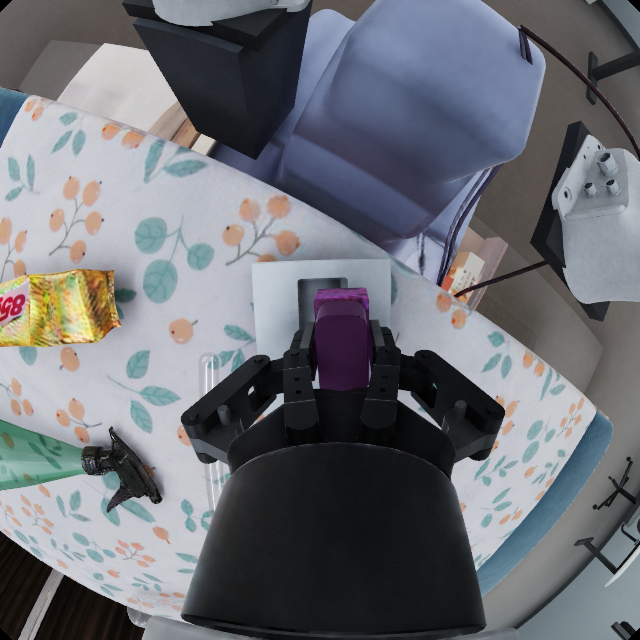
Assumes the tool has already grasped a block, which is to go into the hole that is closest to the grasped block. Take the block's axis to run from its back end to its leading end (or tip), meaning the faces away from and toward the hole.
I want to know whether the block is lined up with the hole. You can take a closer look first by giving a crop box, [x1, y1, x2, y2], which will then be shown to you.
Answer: [220, 210, 410, 400]
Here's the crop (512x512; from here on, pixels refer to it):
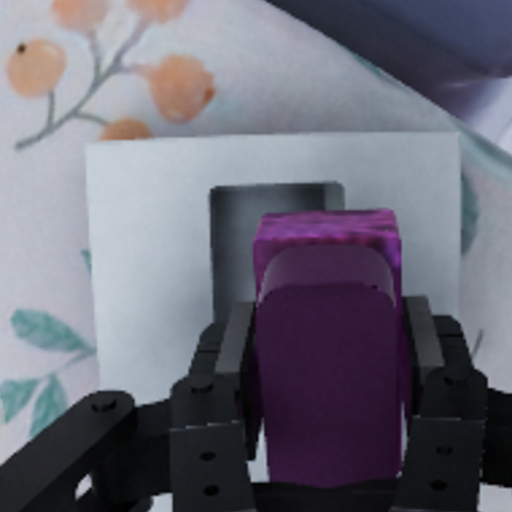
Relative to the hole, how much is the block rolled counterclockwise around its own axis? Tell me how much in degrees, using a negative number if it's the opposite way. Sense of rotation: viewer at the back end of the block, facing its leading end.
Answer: 3
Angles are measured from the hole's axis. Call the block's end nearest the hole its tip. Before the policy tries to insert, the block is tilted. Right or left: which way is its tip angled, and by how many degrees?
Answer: Right, 13 degrees
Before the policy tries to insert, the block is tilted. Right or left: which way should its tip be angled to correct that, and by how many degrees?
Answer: Left, 13 degrees
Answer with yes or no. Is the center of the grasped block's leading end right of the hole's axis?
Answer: yes
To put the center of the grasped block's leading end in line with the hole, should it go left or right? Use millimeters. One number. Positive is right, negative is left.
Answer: -11.8
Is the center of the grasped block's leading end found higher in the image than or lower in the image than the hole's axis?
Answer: lower
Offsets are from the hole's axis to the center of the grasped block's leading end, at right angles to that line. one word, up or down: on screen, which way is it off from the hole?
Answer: down
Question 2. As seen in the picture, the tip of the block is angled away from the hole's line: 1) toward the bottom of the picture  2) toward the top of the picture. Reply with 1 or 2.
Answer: 2
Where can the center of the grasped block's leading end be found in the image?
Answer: [333, 331]
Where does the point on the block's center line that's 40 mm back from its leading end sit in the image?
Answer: [330, 414]
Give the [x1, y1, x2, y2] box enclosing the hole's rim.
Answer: [208, 181, 346, 435]
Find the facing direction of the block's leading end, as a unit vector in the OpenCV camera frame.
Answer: [0.08, -0.39, 0.92]
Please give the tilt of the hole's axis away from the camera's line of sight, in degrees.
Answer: 15 deg
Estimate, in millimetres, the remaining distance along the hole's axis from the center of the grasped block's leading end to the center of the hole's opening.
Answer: Hard to tell at this size: probably 0 to 20 mm. A closer look would help.
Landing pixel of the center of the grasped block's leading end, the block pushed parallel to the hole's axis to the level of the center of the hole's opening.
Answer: [324, 322]
